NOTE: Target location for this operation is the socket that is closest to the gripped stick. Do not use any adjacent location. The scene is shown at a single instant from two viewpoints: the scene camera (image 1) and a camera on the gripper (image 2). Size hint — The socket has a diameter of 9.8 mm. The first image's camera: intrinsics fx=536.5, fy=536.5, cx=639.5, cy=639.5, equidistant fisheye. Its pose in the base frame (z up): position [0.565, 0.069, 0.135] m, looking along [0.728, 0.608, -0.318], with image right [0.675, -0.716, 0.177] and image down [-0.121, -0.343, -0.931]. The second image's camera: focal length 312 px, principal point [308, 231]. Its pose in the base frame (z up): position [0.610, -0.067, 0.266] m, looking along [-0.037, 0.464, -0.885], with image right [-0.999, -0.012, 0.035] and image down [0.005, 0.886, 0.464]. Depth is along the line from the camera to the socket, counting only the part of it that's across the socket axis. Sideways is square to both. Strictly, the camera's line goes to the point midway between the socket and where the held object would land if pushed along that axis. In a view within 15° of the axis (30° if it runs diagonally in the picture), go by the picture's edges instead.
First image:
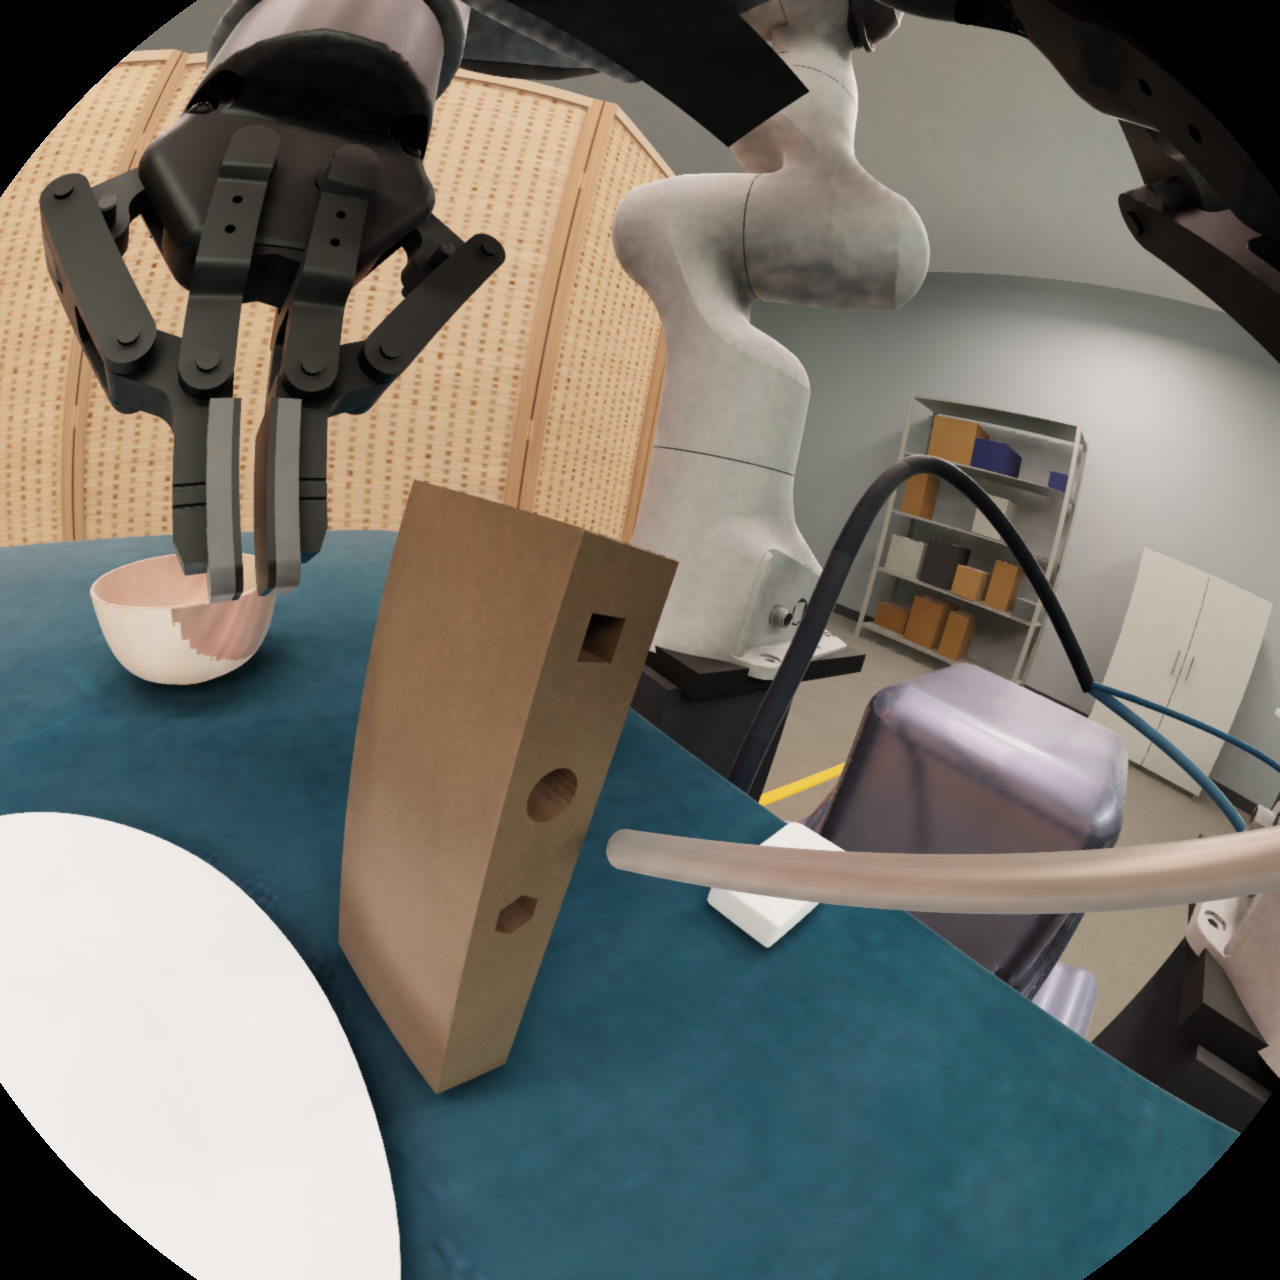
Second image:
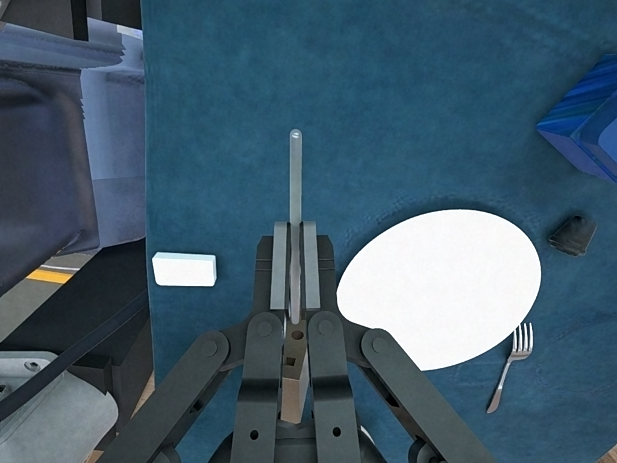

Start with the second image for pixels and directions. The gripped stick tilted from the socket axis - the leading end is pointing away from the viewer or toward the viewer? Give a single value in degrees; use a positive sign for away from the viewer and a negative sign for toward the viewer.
29
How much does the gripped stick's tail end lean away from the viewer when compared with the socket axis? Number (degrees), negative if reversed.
-29
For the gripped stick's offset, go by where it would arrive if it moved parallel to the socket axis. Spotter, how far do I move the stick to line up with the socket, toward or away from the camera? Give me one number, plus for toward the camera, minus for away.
+1.7 mm
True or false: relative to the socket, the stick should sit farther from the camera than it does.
False
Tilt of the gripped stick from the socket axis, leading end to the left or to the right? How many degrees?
0°
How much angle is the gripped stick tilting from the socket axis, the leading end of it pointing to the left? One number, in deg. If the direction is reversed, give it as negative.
0
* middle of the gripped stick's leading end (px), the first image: [619, 848]
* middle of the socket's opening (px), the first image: [552, 795]
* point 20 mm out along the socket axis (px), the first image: [648, 871]
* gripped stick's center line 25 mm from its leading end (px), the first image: [772, 871]
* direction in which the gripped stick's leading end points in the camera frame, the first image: [-0.71, 0.15, 0.69]
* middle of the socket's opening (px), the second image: [297, 335]
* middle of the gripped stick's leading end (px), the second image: [295, 321]
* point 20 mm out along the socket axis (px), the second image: [297, 315]
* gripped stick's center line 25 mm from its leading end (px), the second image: [295, 309]
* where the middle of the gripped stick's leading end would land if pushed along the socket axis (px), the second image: [295, 333]
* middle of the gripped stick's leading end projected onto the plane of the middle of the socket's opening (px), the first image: [559, 801]
